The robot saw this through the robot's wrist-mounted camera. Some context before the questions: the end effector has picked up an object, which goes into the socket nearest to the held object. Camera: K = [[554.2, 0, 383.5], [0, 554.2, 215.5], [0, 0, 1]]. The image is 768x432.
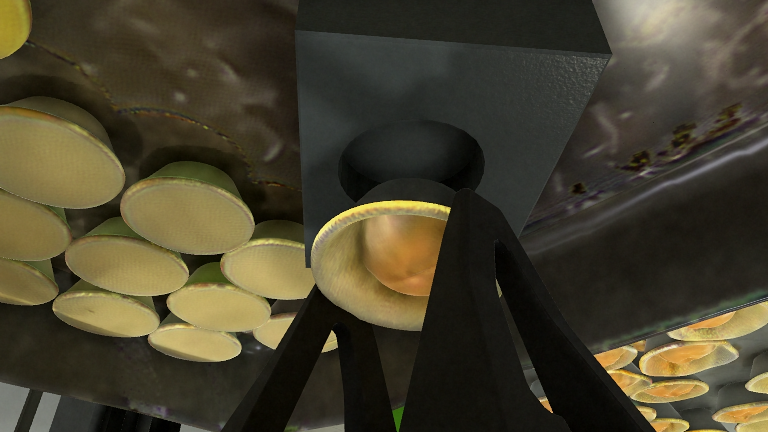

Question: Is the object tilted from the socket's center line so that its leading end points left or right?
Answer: Right
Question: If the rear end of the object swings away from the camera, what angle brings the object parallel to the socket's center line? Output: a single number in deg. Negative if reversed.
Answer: 7
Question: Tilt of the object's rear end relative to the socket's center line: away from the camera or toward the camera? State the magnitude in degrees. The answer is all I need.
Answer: Toward, 7°
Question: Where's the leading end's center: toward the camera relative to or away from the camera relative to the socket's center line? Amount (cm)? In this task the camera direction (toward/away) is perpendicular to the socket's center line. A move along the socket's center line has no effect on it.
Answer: Toward, 0.06 cm
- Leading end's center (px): (414, 216)
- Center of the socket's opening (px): (412, 173)
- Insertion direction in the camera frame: [0.00, -0.81, 0.59]
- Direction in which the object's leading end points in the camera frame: [0.11, -0.73, 0.68]
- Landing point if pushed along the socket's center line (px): (412, 172)
